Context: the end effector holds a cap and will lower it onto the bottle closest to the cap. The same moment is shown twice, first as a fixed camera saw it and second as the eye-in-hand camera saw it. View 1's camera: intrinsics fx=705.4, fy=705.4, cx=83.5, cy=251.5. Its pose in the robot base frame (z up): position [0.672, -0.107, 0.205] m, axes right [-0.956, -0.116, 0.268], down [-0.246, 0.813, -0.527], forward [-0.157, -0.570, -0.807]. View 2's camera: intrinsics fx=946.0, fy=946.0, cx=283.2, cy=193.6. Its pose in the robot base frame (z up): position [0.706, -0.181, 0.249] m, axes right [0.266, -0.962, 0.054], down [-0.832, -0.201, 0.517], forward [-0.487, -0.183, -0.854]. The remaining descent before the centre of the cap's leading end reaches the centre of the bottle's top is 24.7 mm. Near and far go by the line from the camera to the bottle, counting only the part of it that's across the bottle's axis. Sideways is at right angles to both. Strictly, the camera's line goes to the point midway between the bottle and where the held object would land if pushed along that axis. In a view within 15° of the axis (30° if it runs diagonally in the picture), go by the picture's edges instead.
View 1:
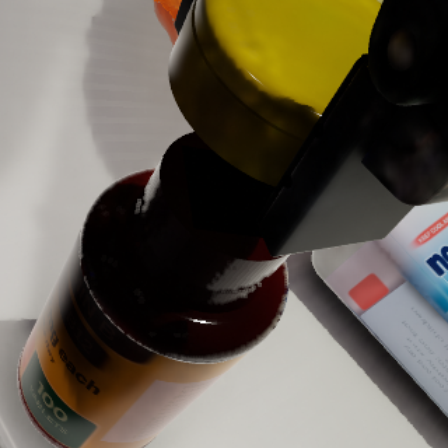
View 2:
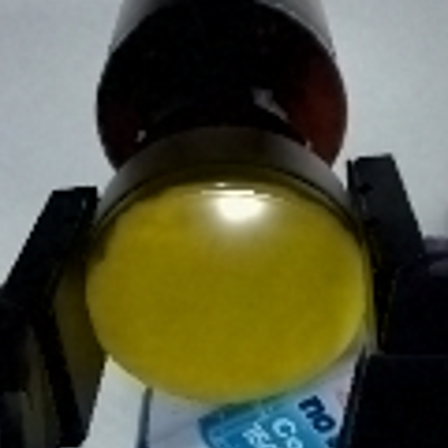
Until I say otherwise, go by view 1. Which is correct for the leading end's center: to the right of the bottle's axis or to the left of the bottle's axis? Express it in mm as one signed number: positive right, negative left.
-4
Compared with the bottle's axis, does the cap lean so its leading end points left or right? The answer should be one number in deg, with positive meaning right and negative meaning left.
-1
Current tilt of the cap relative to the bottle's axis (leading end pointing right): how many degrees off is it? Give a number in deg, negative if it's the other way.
-1
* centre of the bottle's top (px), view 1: [235, 191]
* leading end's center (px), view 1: [276, 101]
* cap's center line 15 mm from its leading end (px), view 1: [325, 32]
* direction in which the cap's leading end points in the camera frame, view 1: [-0.29, 0.53, 0.80]
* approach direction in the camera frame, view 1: [-0.27, 0.53, 0.81]
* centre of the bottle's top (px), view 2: [222, 183]
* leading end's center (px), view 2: [226, 241]
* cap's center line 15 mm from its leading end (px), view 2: [226, 304]
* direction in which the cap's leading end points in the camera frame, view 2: [-0.06, -0.54, 0.84]
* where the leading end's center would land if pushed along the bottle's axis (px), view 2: [225, 161]
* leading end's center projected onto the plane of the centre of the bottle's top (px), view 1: [215, 188]
